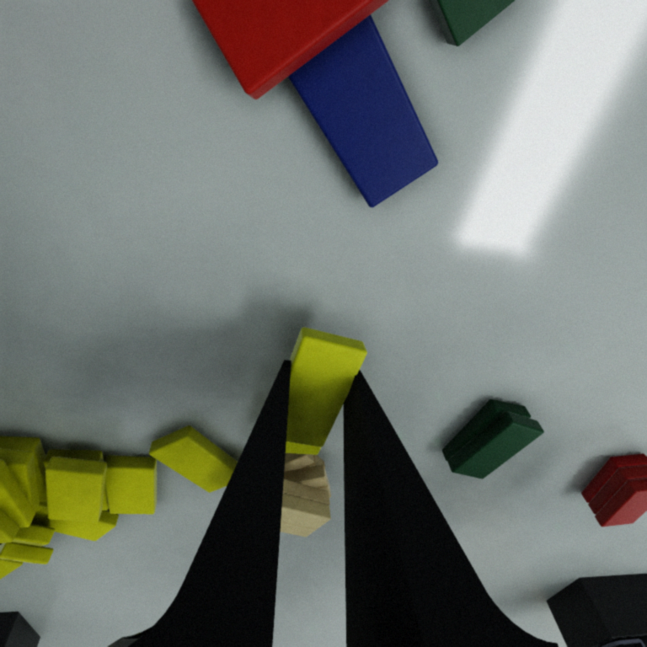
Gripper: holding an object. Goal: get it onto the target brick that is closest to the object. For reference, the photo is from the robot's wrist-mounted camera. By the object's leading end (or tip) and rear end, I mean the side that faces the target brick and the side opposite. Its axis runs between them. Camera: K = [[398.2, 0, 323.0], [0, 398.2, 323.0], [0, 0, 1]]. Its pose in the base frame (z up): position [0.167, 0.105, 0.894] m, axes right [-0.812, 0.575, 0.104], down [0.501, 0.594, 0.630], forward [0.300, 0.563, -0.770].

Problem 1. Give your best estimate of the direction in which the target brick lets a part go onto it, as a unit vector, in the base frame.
[0.00, 0.00, -1.00]
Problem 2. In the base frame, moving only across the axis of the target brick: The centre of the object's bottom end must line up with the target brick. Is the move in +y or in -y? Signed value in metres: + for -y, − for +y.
-0.0223
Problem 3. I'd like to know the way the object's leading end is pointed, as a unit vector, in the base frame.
[0.12, 0.12, -0.99]
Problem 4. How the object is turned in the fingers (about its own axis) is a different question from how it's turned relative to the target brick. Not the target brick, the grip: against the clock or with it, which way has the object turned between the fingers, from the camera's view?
with
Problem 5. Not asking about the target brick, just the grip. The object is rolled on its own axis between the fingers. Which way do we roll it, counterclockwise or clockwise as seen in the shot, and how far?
Counterclockwise, 6.1°
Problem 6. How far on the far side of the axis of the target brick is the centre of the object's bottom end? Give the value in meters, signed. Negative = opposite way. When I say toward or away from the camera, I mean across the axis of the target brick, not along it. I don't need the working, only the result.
-0.0291
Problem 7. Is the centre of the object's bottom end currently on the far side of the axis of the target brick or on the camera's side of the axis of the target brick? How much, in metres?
0.0291 m to the camera's side
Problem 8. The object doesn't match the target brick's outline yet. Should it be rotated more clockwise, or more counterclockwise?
It should be rotated more counterclockwise.
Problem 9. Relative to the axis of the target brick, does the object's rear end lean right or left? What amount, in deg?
1.7 deg right
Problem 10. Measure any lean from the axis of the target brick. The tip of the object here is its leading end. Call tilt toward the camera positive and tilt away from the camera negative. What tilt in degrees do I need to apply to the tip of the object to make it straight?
+9.6°
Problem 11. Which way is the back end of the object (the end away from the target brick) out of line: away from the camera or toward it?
Toward it
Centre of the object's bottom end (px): [312, 384]
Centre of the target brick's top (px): [305, 424]
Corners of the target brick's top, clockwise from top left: [289, 385], [347, 391], [318, 456], [269, 453]
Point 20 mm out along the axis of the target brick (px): [309, 470]
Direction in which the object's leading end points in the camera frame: [-0.13, -0.49, 0.86]
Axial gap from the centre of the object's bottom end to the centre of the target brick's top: 0.0057 m
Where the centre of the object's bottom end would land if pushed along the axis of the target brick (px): [310, 372]
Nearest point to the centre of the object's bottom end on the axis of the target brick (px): [306, 436]
